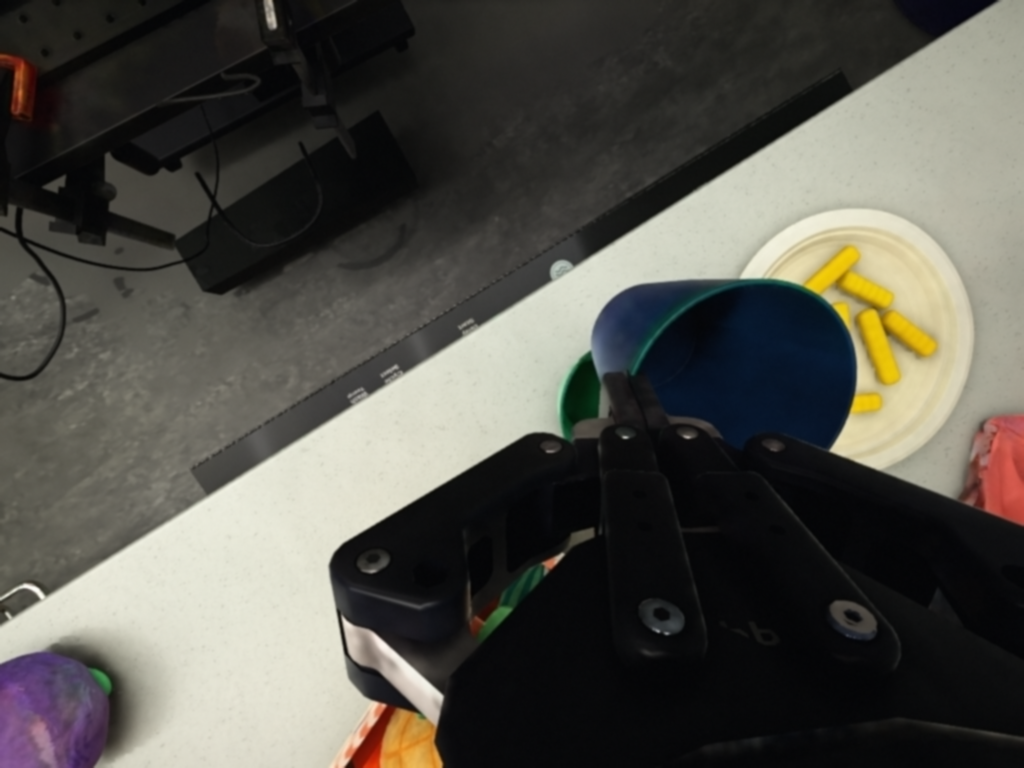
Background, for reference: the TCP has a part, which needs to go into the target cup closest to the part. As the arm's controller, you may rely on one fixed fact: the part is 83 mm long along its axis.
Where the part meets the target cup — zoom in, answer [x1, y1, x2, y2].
[400, 100, 880, 580]
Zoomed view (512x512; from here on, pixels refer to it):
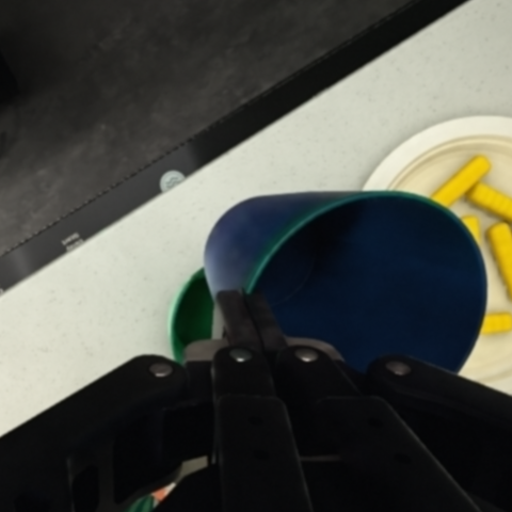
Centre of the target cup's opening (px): (251, 332)
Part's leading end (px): (260, 254)
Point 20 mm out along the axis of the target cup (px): (266, 337)
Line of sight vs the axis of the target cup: 19.6°
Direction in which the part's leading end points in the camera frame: [-0.14, -0.33, 0.93]
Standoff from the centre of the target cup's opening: 22.9 mm
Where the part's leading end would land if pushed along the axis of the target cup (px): (244, 254)
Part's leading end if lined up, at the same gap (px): (268, 338)
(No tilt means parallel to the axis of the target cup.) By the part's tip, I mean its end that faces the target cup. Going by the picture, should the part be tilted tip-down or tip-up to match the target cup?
tip-down
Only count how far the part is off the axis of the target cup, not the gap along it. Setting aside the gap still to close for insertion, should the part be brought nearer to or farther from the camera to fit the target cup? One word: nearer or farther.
farther
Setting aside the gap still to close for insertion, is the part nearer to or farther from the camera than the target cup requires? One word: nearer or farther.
nearer
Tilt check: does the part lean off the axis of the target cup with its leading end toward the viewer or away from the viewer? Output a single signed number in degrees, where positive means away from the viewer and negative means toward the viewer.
-6.1
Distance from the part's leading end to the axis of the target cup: 37.1 mm
